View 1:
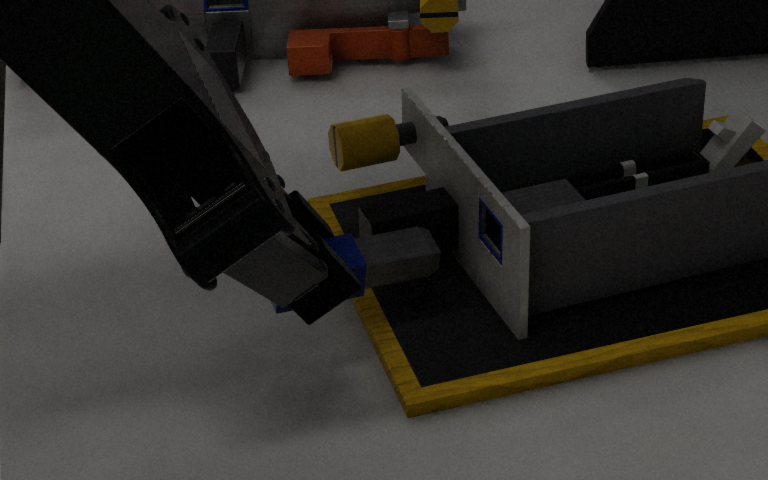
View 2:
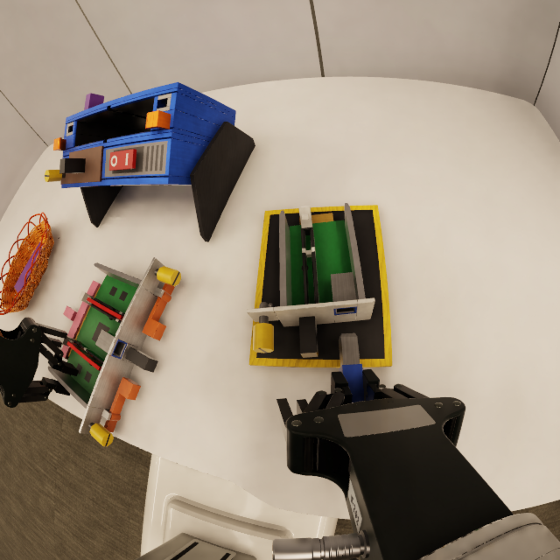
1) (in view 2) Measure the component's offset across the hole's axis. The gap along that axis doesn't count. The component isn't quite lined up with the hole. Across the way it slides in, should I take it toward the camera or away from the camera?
toward
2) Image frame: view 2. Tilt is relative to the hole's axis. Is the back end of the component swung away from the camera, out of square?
No
